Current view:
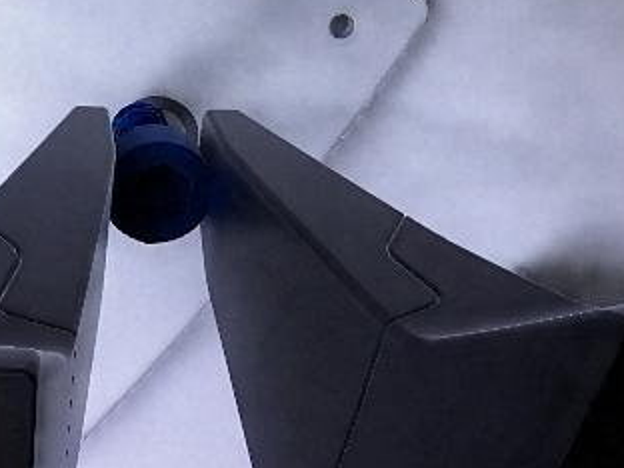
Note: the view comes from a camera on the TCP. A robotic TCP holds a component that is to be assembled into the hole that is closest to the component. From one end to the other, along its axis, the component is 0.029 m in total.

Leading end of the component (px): (138, 128)
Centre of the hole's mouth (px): (156, 136)
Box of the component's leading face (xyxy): [110, 101, 166, 155]
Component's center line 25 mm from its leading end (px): (155, 184)
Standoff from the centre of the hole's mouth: 5.1 mm
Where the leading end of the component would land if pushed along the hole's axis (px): (139, 118)
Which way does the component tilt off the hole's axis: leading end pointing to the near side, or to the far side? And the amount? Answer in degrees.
Far side, 3 deg
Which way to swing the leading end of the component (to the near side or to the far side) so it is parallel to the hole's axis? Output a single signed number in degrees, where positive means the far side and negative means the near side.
-3
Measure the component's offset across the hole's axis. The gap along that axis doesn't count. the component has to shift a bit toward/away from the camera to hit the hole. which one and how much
away, 2.6 mm
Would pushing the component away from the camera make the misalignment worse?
No
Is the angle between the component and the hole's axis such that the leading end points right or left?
Left
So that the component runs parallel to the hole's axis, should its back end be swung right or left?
Left
